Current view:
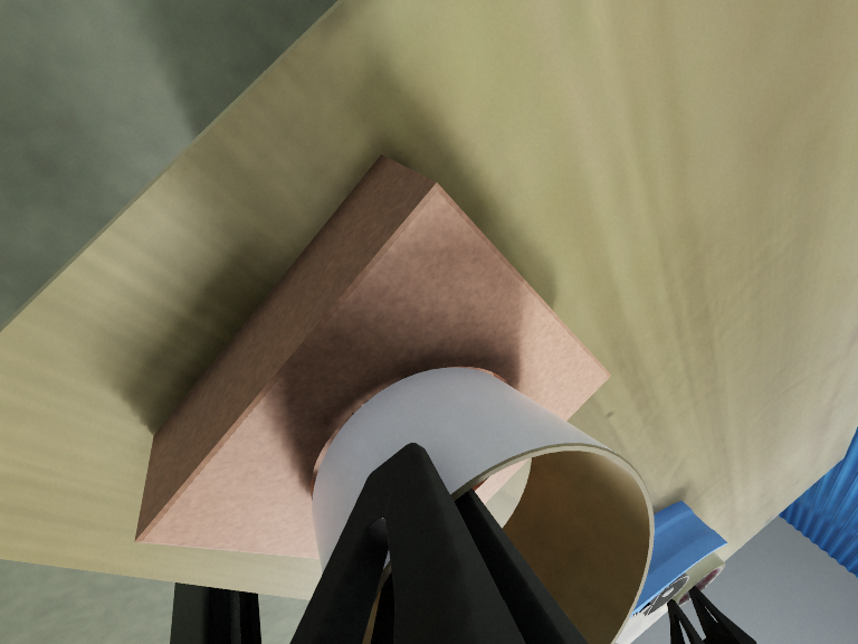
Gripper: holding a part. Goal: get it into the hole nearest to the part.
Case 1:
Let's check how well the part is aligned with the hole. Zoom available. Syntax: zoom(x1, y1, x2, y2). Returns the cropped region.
zoom(220, 244, 620, 644)
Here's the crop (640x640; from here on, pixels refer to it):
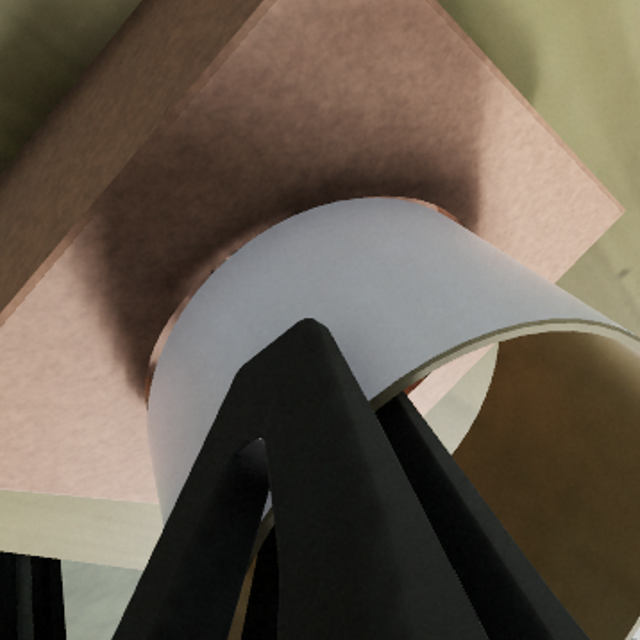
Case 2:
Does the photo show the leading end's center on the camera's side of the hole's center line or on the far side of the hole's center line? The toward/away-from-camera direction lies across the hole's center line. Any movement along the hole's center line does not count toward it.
camera's side
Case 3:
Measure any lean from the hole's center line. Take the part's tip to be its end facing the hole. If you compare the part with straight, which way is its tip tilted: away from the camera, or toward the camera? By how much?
Away from the camera, 17 degrees
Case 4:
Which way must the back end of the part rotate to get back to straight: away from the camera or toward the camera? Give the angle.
Away from the camera, 17°
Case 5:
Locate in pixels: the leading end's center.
(346, 381)
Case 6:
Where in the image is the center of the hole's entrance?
(328, 343)
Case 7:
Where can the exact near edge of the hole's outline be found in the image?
(268, 230)
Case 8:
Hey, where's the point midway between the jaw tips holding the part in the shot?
(308, 359)
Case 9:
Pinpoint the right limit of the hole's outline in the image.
(477, 254)
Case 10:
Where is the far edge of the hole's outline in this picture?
(370, 422)
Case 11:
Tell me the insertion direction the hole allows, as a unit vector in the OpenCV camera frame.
[-0.41, -0.49, 0.77]
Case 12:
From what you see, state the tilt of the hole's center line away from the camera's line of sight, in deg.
56°
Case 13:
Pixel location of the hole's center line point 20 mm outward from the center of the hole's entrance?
(368, 418)
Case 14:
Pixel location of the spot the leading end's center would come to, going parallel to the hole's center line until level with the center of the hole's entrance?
(322, 335)
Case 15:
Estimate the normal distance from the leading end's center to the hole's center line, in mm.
3.9 mm
